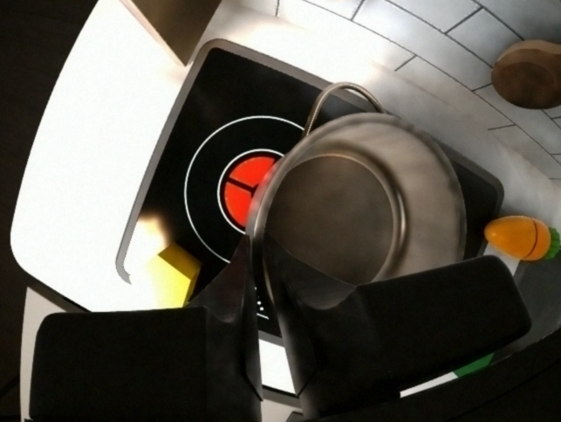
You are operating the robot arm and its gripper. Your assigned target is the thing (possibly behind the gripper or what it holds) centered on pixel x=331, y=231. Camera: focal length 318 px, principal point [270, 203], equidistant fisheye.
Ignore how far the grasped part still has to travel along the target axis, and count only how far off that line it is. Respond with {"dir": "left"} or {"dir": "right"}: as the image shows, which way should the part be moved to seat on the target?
{"dir": "right"}
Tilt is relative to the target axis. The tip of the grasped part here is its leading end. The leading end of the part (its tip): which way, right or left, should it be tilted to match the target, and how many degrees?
Right, 13.4°
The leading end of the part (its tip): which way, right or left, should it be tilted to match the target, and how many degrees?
Right, 13.4°
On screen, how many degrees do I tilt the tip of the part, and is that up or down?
1.5°, up
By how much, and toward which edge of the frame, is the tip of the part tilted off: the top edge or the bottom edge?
1.5° toward the bottom edge
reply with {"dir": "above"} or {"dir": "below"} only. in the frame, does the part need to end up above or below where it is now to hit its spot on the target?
{"dir": "below"}
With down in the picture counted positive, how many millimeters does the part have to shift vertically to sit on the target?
5 mm
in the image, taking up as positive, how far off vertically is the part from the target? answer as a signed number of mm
+5 mm
